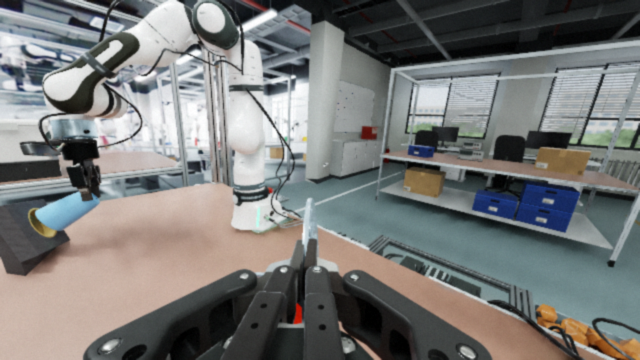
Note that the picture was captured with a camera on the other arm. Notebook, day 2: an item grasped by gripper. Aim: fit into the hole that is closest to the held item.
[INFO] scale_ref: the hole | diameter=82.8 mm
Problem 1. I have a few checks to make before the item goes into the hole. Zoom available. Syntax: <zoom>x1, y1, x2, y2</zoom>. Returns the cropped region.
<zoom>10, 140, 140, 270</zoom>
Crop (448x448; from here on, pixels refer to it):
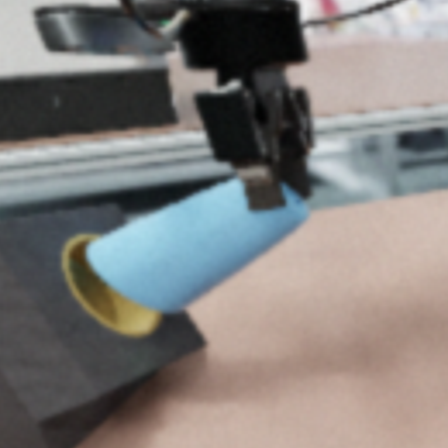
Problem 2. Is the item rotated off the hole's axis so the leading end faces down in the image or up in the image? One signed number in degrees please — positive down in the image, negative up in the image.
13
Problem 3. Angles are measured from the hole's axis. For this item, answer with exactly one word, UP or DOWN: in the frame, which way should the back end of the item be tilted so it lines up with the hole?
DOWN
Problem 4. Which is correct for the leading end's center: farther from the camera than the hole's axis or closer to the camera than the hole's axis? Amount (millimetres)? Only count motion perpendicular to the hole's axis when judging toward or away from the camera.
Unclear from this view: somewhere between 1.0 mm closer and 17.0 mm farther. I'd look again from closer, or from another side.
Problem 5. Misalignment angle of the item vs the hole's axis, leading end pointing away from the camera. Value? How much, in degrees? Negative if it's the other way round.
-1
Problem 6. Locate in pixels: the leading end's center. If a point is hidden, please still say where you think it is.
[138, 277]
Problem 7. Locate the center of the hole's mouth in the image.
[114, 285]
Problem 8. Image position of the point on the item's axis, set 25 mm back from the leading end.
[173, 257]
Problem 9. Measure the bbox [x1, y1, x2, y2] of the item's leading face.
[85, 240, 187, 313]
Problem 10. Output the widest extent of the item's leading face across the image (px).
116
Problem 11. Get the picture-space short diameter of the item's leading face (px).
47
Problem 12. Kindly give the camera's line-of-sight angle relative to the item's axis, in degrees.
68
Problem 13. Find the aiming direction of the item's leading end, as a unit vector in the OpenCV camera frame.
[-0.71, 0.59, -0.38]
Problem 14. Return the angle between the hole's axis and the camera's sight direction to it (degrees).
65
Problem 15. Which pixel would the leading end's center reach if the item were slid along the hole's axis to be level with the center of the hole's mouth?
[120, 283]
